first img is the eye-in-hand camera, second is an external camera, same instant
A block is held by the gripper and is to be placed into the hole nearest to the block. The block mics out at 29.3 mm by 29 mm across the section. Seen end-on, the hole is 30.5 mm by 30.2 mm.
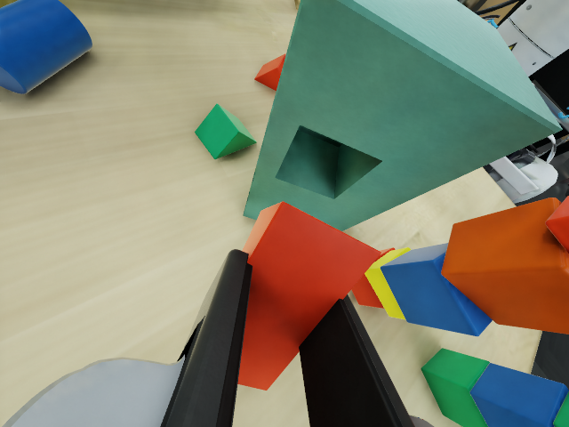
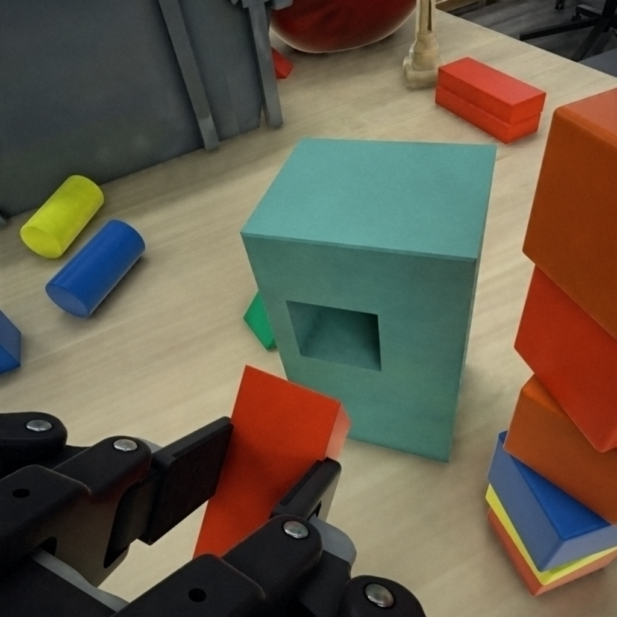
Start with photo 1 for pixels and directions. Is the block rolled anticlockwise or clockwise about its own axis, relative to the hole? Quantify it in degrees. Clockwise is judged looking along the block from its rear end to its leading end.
5° clockwise
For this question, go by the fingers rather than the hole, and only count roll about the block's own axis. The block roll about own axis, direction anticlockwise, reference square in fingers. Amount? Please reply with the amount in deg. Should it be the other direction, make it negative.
1
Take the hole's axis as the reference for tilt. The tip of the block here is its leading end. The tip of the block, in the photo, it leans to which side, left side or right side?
right
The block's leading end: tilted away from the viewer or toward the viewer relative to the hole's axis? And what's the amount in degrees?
13° toward
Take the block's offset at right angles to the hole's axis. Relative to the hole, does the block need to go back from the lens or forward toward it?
Back from the lens, 3.9 mm.
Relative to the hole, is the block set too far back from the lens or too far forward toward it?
Too far forward toward the lens, 3.9 mm.
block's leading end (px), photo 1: [310, 227]
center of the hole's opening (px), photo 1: [321, 170]
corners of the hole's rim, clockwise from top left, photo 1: [299, 125], [383, 161], [334, 199], [274, 177]
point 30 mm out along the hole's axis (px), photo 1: [310, 243]
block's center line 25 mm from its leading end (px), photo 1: [278, 305]
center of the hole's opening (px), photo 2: [335, 337]
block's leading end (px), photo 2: [301, 395]
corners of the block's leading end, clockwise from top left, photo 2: [245, 364], [340, 401], [351, 422], [271, 390]
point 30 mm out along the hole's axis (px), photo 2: [305, 413]
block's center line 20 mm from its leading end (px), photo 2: [273, 458]
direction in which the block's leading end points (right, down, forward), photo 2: [0.40, -0.86, 0.31]
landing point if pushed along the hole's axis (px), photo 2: [328, 329]
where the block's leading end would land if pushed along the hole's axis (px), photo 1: [320, 163]
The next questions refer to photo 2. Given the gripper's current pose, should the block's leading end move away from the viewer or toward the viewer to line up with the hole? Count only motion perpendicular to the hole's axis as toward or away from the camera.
away
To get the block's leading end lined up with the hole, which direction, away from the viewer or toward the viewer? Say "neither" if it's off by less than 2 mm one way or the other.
away
